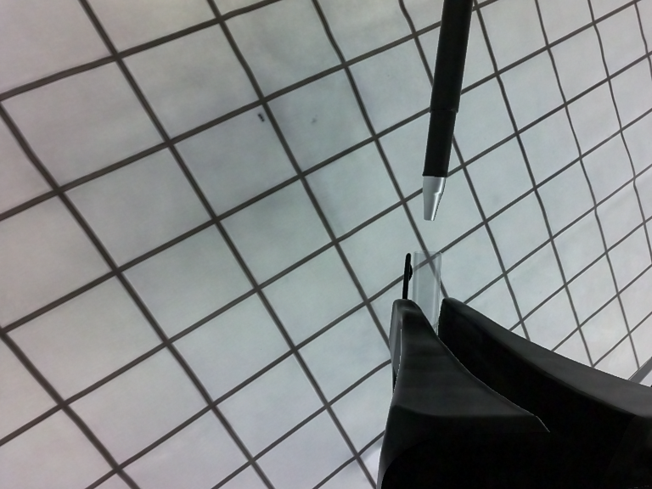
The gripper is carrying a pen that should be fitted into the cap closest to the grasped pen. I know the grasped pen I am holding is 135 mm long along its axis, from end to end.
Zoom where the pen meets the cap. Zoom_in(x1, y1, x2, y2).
zoom_in(350, 130, 490, 270)
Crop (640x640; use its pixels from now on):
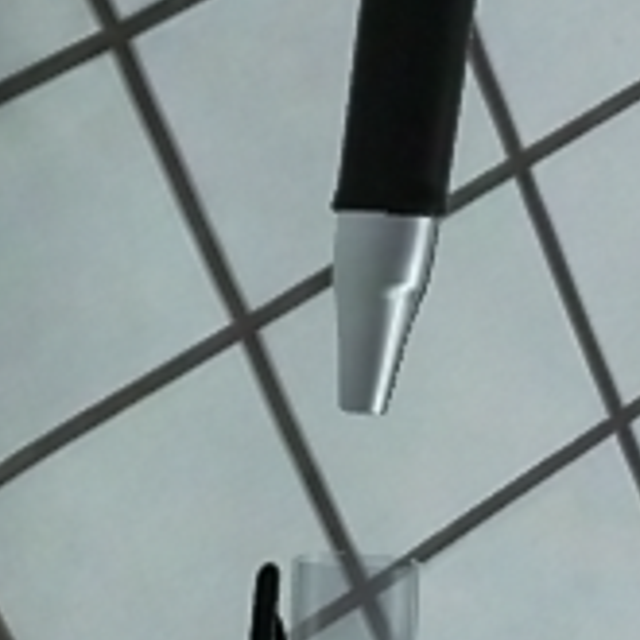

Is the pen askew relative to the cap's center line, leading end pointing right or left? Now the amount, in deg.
5° left

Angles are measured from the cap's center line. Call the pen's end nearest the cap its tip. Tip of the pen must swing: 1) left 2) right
2

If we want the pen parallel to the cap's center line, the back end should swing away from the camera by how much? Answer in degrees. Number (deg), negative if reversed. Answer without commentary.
+4

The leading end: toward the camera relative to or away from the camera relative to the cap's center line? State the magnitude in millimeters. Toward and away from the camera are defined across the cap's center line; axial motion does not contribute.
Hard to tell from this view: somewhere between 11.0 mm toward and 1.0 mm away. A closer look or another angle would help.

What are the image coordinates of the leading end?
(362, 414)

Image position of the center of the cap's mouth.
(355, 560)

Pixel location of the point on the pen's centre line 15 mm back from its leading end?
(387, 219)

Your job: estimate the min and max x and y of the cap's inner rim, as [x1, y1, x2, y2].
[296, 553, 416, 567]

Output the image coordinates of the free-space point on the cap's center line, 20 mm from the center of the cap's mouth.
(367, 306)

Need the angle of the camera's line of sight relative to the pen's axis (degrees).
85

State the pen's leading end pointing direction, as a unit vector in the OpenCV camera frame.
[-0.07, 0.98, 0.19]

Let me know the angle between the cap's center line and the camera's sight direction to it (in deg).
84

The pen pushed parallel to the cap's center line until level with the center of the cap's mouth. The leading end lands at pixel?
(355, 560)
